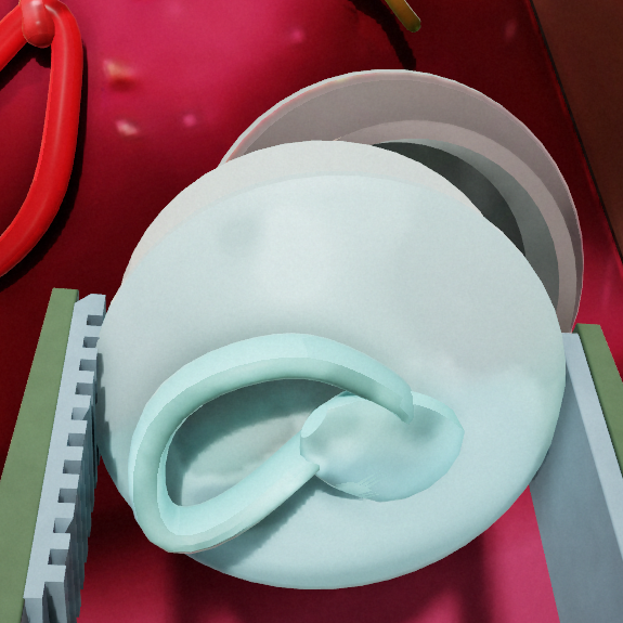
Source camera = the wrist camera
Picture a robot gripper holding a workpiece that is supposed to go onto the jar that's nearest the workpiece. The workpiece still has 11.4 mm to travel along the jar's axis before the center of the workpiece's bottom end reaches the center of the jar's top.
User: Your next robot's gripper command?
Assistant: Tilt the workpiece's tail end 18° toward the top of the picture, pivoting on its leading end. Move the workpiece 17.1 mm to the right and 5.7 mm toward the top of the picture. Then slide it straight on.
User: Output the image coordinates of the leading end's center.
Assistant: (316, 332)
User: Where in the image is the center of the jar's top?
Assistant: (412, 288)
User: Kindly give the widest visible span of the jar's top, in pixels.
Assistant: 335
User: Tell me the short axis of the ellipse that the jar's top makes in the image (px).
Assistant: 323
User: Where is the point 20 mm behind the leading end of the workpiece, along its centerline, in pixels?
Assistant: (328, 395)
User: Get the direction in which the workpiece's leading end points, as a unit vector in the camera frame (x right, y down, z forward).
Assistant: [-0.05, -0.42, 0.90]
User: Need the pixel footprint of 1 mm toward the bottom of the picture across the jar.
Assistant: 5.8
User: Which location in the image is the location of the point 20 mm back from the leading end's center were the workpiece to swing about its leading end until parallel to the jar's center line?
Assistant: (325, 354)
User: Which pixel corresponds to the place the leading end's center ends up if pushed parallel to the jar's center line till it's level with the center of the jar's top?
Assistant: (312, 321)
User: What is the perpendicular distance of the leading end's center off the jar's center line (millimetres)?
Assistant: 18.0
